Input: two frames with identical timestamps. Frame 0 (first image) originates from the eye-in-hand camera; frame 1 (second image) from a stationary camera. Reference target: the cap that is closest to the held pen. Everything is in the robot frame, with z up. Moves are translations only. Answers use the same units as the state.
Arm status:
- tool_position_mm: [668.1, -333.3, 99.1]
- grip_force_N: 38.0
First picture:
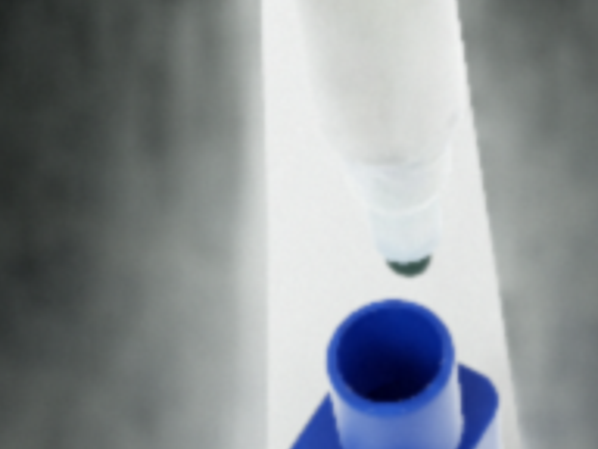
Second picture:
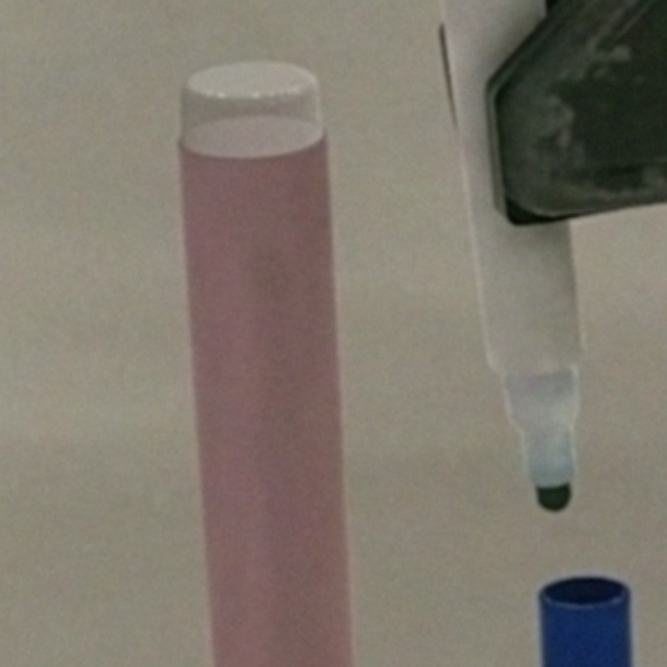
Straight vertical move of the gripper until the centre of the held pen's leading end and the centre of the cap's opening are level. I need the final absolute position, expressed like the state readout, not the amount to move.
[668.1, -333.3, 91.6]
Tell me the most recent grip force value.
38.0 N
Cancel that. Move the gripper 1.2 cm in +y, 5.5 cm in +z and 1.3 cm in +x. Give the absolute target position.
[681.1, -321.3, 154.1]
